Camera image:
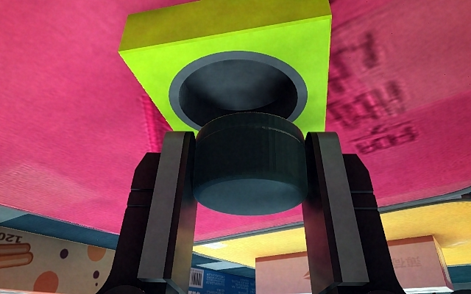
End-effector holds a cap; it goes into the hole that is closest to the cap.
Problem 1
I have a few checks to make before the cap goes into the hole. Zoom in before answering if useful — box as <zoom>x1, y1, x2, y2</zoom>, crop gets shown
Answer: <zoom>80, 0, 360, 280</zoom>
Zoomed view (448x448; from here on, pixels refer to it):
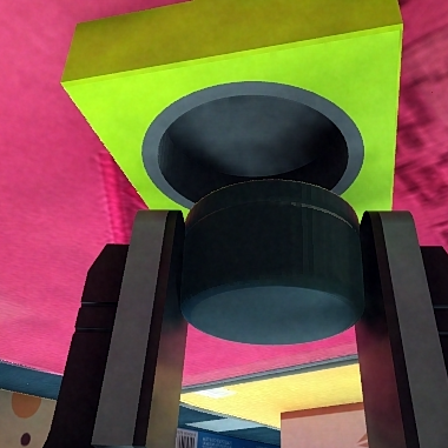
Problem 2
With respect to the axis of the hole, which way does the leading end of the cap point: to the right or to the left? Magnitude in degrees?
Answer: right, 1 degree
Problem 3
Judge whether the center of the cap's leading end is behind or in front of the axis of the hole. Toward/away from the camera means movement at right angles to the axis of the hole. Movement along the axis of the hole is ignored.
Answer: behind
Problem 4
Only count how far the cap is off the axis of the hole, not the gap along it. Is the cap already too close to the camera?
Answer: No
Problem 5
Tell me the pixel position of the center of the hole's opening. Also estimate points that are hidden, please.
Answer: (252, 165)
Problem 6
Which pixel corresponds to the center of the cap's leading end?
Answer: (271, 229)
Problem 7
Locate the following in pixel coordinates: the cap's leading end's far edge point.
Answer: (270, 267)
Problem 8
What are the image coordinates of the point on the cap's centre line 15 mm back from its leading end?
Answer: (271, 304)
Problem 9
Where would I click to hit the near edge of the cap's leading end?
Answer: (272, 177)
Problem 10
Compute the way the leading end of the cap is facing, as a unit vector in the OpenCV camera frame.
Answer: [0.02, -0.86, 0.50]
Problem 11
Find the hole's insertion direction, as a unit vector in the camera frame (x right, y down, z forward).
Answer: [0.01, -0.86, 0.50]
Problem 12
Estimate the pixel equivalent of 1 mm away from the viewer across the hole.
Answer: 3.3
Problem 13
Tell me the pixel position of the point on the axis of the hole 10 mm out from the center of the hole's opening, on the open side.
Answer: (252, 209)
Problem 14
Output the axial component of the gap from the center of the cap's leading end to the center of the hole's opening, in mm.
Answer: 11.5 mm
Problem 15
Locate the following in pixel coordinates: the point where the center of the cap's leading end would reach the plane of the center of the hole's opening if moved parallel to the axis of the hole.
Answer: (270, 178)
